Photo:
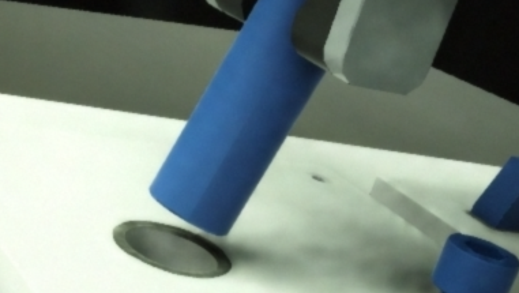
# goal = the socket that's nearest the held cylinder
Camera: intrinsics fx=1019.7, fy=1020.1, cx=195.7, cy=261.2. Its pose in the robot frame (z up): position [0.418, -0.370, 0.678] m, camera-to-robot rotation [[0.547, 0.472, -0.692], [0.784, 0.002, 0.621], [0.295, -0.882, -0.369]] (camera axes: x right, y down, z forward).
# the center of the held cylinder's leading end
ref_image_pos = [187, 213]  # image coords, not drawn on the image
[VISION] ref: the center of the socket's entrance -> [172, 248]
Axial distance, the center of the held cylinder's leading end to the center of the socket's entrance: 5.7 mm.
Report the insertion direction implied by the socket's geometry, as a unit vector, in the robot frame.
[0.00, 0.00, -1.00]
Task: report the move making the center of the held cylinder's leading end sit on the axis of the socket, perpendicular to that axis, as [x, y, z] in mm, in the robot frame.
[2.3, -2.7, 0.0]
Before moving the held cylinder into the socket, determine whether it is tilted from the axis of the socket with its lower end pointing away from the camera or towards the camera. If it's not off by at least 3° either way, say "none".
towards
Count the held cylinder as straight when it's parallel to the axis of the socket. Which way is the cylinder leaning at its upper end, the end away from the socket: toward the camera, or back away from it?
Back away from it
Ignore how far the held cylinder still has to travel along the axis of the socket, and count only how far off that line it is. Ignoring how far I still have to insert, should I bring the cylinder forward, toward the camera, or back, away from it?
I should bring it forward.
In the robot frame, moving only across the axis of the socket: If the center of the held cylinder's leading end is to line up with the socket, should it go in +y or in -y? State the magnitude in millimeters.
-y, 2.7 mm
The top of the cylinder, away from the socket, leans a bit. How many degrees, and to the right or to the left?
12° to the right
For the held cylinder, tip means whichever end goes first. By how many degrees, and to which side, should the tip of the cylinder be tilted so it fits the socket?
12° to the right
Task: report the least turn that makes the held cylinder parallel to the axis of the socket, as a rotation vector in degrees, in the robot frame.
[15, -1, 0]
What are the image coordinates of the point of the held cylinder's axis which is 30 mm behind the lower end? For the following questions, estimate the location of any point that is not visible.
[275, 62]
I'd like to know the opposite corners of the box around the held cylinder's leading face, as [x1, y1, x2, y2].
[147, 189, 226, 237]
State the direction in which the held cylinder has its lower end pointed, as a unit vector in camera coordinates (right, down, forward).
[-0.50, 0.84, 0.20]
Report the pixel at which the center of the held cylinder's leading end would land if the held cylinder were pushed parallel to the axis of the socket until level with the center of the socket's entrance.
[177, 242]
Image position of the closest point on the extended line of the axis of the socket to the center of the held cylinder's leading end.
[181, 218]
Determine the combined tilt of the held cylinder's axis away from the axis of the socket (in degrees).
15°
